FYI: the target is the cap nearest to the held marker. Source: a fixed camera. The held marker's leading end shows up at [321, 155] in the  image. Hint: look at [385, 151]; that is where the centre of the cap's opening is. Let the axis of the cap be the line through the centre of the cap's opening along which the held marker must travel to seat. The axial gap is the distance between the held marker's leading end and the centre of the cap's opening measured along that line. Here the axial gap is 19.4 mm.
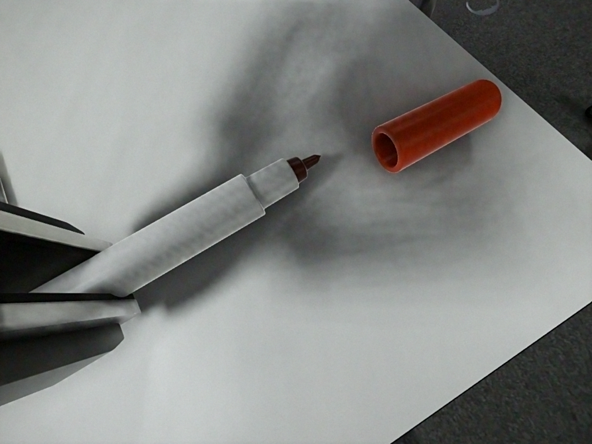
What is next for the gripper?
Tilt the held marker's rear end 3° toward the top of the picture and 6° to the far side, pivoting on its leading end. Shift the held marker 8.3 mm toward the bottom of the picture and 2.5 mm to the near side. Then push it straight in.
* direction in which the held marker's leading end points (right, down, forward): [0.85, -0.51, 0.11]
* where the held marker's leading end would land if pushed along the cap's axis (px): [372, 129]
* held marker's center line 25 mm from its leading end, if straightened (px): [255, 189]
